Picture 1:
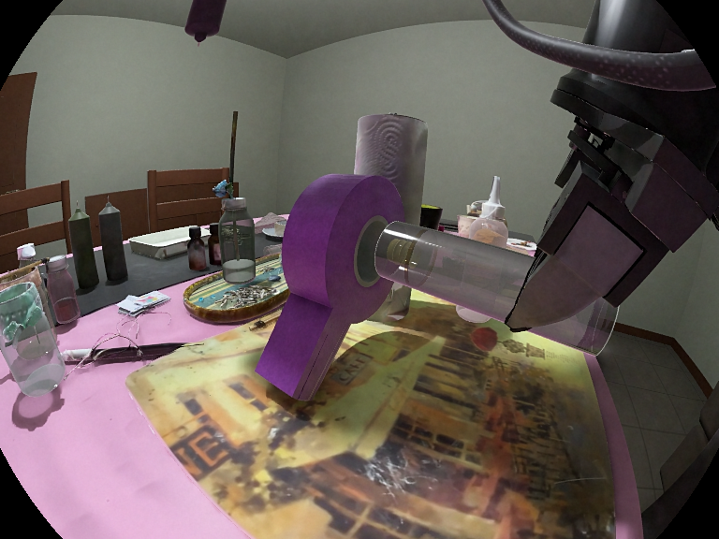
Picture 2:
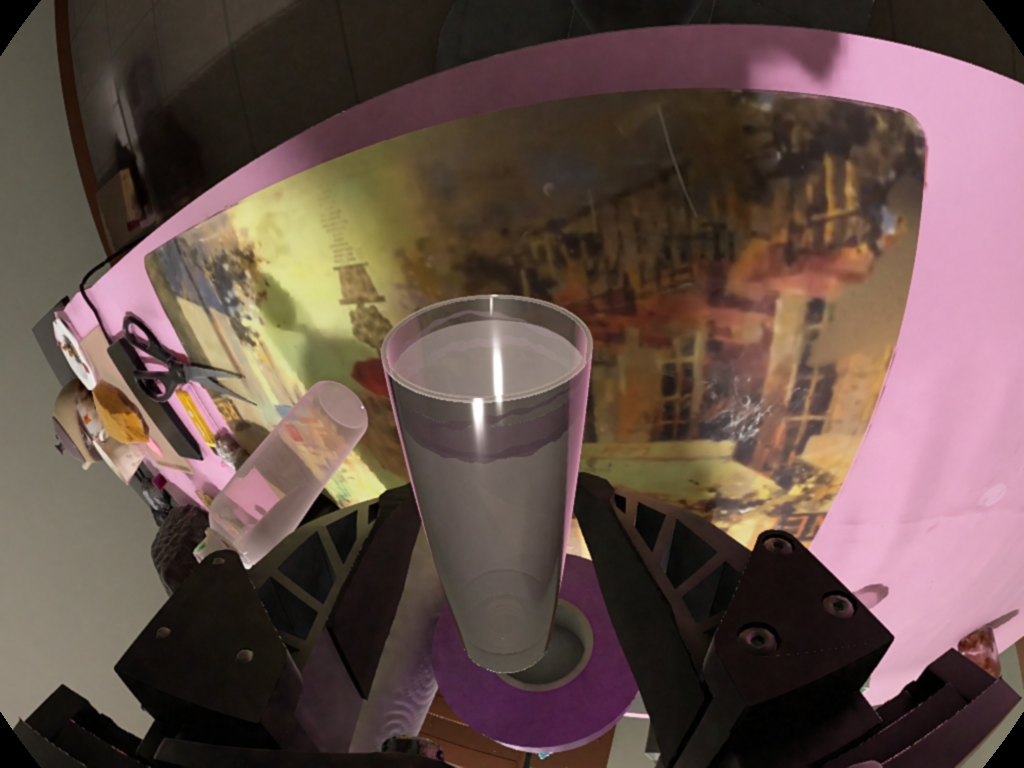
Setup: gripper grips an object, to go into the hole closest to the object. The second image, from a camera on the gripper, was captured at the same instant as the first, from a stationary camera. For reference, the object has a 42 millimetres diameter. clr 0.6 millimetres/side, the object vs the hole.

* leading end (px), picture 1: [392, 249]
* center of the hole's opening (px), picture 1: [374, 251]
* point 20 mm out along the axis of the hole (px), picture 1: [400, 257]
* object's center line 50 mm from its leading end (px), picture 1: [456, 269]
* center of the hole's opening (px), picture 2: [538, 641]
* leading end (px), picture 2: [505, 631]
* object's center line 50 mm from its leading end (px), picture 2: [502, 583]
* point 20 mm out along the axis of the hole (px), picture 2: [534, 627]
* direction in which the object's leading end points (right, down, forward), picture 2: [0.01, 0.82, 0.58]
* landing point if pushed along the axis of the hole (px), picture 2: [507, 635]
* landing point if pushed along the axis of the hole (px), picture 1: [384, 248]
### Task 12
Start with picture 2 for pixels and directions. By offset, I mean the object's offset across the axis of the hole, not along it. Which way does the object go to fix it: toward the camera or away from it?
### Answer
Toward the camera, 8.7 mm.
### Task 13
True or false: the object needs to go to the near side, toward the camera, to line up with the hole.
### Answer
True
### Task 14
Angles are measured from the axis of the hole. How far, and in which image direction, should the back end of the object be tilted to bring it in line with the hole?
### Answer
8° to the left
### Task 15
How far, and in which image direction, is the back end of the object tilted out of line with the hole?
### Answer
8° to the right
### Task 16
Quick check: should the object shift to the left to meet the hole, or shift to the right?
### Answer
It should shift to the right.
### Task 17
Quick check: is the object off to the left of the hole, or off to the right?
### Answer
It's off to the left.
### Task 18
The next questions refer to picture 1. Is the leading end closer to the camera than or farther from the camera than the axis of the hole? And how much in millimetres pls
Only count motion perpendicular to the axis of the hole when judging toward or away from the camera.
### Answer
farther, 14.6 mm
